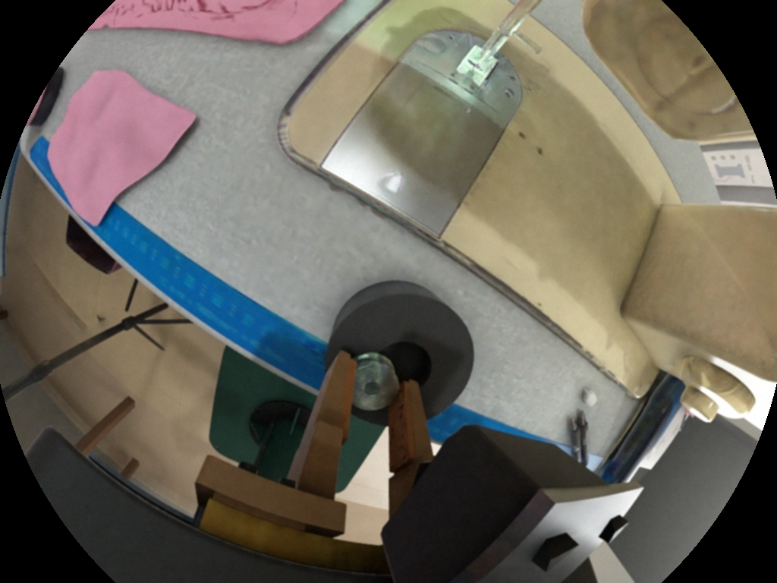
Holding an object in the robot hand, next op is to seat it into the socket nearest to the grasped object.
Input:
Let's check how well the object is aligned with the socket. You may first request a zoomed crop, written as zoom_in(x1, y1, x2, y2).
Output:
zoom_in(250, 270, 460, 480)
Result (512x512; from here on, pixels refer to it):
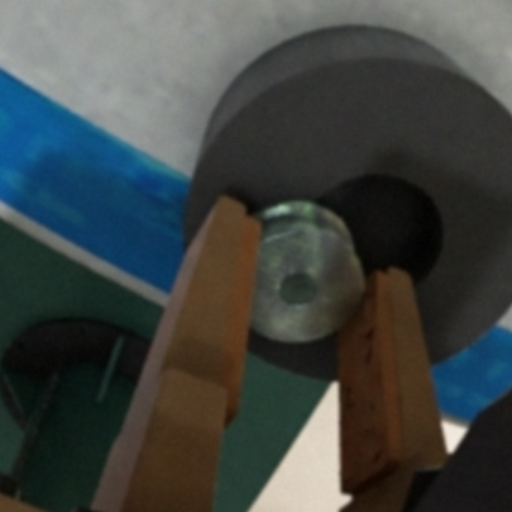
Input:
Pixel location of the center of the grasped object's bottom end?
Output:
[292, 255]
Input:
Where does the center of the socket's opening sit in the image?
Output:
[371, 242]
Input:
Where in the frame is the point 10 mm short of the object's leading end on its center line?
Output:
[297, 287]
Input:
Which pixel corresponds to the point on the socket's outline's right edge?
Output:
[443, 227]
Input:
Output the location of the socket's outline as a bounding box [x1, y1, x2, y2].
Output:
[297, 174, 443, 303]
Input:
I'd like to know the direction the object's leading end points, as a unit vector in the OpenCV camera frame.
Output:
[-0.14, -0.21, 0.97]
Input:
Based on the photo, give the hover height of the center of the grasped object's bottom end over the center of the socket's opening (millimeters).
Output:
2
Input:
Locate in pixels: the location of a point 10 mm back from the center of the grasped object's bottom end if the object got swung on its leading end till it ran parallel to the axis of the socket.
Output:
[294, 287]
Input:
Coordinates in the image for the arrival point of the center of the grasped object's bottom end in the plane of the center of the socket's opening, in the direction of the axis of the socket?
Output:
[291, 251]
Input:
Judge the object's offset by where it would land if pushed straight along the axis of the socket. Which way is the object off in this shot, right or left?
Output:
It's off to the left.
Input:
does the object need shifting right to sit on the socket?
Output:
yes
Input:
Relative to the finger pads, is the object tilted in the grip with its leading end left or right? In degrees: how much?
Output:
0 degrees
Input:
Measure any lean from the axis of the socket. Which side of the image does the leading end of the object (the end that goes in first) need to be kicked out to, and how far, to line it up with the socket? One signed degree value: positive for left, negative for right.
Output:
-3°
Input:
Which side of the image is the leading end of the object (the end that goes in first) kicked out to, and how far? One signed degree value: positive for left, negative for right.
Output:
3°
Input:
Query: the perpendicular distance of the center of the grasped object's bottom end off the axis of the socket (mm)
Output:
14
